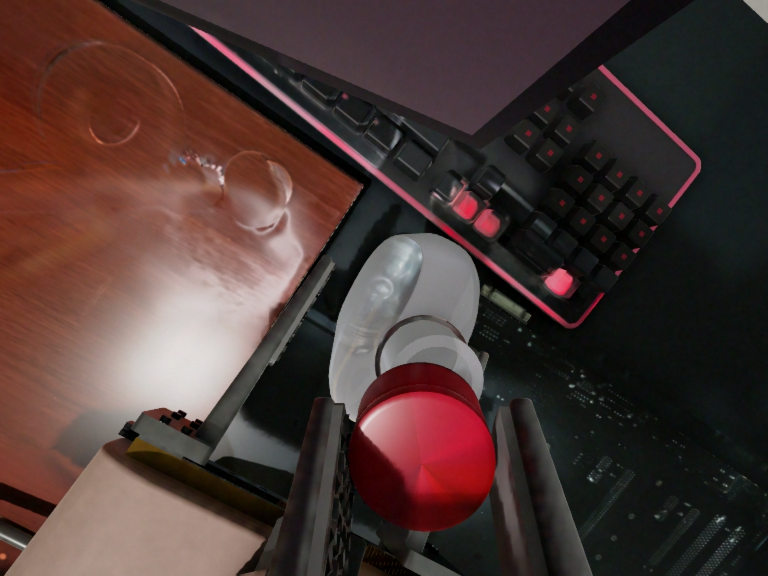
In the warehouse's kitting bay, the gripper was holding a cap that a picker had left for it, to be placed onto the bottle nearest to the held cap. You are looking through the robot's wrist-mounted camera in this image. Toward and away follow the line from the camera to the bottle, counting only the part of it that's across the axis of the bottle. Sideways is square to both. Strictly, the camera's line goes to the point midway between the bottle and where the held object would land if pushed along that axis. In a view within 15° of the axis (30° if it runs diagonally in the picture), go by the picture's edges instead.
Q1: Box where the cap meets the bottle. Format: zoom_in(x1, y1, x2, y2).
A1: zoom_in(290, 290, 520, 520)
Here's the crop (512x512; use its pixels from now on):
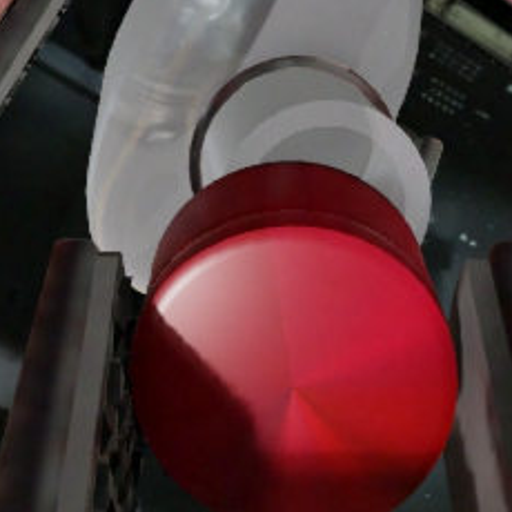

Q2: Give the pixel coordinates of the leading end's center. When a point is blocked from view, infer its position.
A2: (289, 296)

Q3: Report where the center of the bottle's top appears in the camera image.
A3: (325, 206)

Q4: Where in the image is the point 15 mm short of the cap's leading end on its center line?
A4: (293, 370)

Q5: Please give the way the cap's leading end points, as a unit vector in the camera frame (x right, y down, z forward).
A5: [0.07, -0.12, 0.99]

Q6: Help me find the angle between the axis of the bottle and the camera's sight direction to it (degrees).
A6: 24 deg

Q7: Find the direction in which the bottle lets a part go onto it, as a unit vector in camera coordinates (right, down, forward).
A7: [-0.10, -0.11, 0.99]

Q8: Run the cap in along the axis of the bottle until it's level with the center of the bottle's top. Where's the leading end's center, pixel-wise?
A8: (279, 273)

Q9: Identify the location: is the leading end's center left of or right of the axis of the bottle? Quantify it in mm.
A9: left, 8.2 mm

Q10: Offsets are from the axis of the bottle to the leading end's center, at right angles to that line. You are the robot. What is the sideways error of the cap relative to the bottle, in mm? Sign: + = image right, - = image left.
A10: -8.2 mm

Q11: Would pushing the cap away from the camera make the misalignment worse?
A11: Yes

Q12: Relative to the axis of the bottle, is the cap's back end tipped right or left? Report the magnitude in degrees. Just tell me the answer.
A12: left, 9 deg
